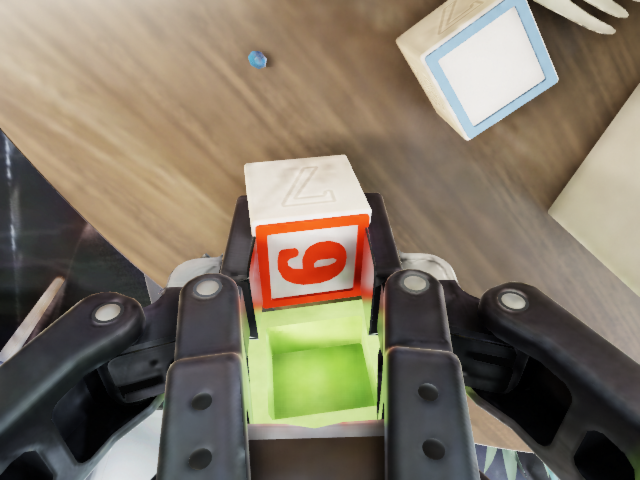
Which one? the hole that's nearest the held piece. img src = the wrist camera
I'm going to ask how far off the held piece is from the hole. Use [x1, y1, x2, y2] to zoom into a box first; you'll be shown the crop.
[150, 140, 490, 480]
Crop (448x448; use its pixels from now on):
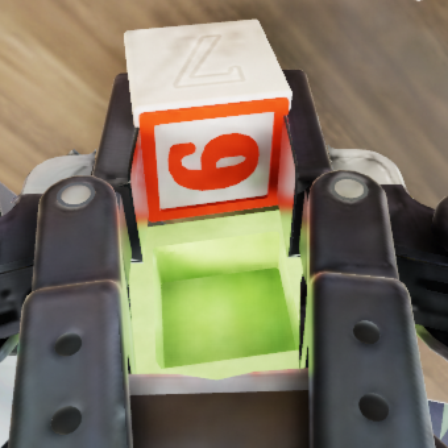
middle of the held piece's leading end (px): [203, 169]
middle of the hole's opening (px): [222, 294]
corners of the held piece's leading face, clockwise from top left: [133, 136], [252, 122], [283, 207], [144, 226]
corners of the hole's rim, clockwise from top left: [151, 247], [278, 230], [305, 348], [156, 369]
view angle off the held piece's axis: 47°
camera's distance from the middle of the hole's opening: 14.4 cm
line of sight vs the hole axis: 32°
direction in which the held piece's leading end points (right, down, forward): [0.00, 0.78, 0.63]
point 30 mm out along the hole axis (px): [213, 210]
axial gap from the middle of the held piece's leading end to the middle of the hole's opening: 18.7 mm
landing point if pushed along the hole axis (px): [210, 220]
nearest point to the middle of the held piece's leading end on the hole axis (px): [217, 244]
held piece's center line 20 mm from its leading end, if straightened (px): [195, 104]
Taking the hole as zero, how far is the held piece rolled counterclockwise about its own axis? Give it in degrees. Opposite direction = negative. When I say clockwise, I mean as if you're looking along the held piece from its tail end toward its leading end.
4
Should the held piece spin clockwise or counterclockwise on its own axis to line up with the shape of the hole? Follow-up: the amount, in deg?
4° clockwise
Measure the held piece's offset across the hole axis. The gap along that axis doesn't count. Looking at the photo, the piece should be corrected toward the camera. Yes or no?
Yes
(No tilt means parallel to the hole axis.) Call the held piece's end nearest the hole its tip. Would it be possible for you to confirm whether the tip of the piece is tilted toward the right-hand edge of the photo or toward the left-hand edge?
It is tilted toward the left-hand edge.
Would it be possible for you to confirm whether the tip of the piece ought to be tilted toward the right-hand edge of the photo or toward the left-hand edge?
It ought to be tilted toward the right-hand edge.
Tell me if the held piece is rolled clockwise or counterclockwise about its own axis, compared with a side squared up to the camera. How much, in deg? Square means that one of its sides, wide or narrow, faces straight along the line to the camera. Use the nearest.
8° counterclockwise
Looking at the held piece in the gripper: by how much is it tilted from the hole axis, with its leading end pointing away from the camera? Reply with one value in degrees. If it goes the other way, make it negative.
-4
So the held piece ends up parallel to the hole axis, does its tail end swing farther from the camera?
no
